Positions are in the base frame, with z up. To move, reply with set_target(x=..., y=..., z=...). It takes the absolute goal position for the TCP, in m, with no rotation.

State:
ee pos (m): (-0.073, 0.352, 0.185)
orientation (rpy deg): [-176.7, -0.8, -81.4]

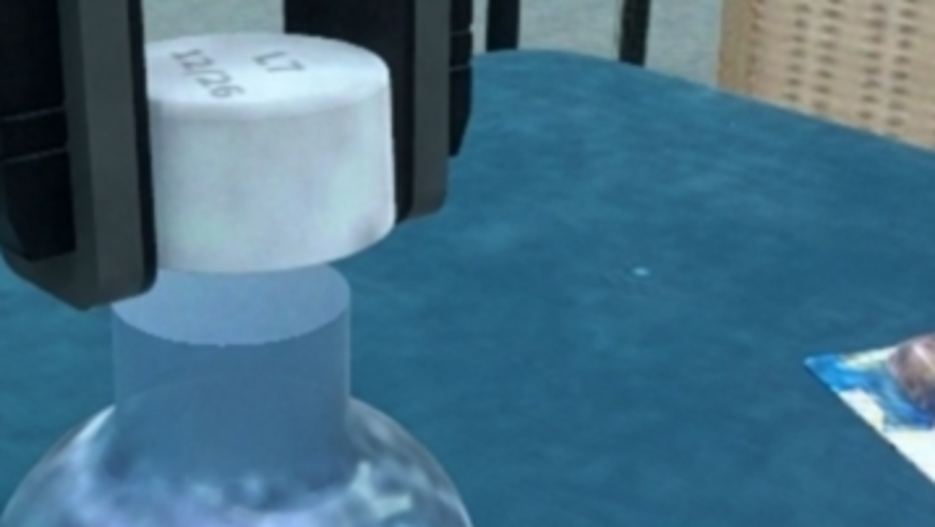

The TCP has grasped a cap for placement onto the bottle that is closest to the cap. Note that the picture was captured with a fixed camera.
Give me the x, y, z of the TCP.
(-0.073, 0.352, 0.185)
